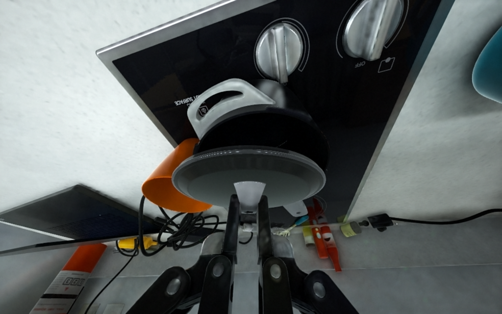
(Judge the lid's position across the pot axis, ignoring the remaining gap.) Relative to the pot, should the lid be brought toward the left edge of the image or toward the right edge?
It should be brought toward the right edge.
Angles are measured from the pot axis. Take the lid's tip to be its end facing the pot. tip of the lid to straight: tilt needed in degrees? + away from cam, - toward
+13°
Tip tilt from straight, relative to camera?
13° toward the camera.
